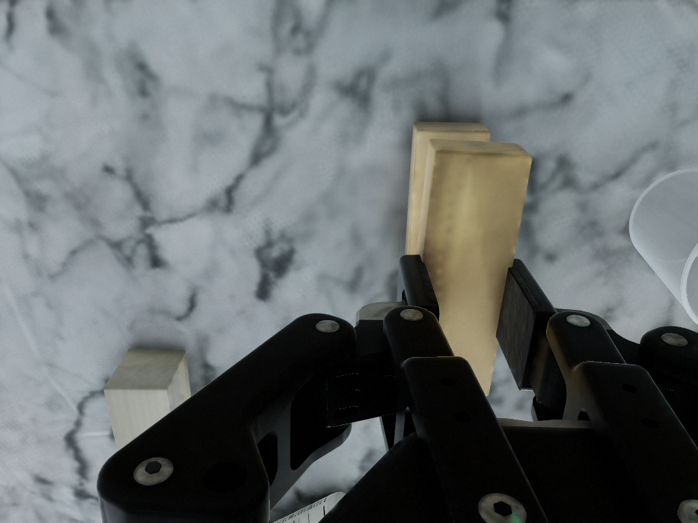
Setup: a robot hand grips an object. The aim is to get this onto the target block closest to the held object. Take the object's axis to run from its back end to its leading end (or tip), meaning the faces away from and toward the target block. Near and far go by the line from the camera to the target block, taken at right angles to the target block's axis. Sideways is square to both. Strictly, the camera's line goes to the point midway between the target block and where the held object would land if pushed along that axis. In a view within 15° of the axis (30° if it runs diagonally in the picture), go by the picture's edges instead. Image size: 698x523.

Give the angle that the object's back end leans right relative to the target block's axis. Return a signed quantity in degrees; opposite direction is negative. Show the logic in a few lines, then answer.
Leading end at (456, 263)
10 mm back along its center line: (461, 278)
If it were straight, that would be at (461, 278)
The difference has a component of 0.4 px right
At about 3.54 px/mm, that's 0.4 / 3.54 = 0.1 mm
Its back end leans asin(0.1 / 10) = 1° that way, so its leading end points left
Answer: 1
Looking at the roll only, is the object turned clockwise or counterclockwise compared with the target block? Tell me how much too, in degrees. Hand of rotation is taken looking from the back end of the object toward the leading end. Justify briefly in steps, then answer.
Across its leading end, its midline runs from (414, 261) to (497, 265)
Matched to the target block, that would run from (414, 262) to (497, 264)
So it's rolled about 2° clockwise
Answer: 2° clockwise
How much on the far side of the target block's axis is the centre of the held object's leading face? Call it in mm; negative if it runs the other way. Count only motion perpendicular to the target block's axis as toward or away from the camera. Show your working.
Leading end at (456, 263), target block at (444, 233)
Gap along the axis ≈ 37.2 mm
Pushed straight on, it lands at (440, 219)
Its miss has a component of 14.6 px towards the camera
Scale that way ≈ 2.54 px/mm
Offset = 14.6 / 2.54 = 5.7 mm
Answer: -5.7
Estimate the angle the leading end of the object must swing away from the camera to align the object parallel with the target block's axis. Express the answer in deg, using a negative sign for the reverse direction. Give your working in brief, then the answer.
If it were straight, the object would be seen about 27° from end-on
It's seen about 26° from end-on
Its back end leans 27 - 26 = 1° towards the camera, so its leading end points away from the camera
Answer: -1
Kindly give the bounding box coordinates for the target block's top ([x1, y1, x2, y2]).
[403, 129, 492, 323]
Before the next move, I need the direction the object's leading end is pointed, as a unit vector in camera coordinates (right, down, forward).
[0.01, -0.41, 0.91]
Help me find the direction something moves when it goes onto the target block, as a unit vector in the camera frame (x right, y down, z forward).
[0.01, -0.42, 0.91]
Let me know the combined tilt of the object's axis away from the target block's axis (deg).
1
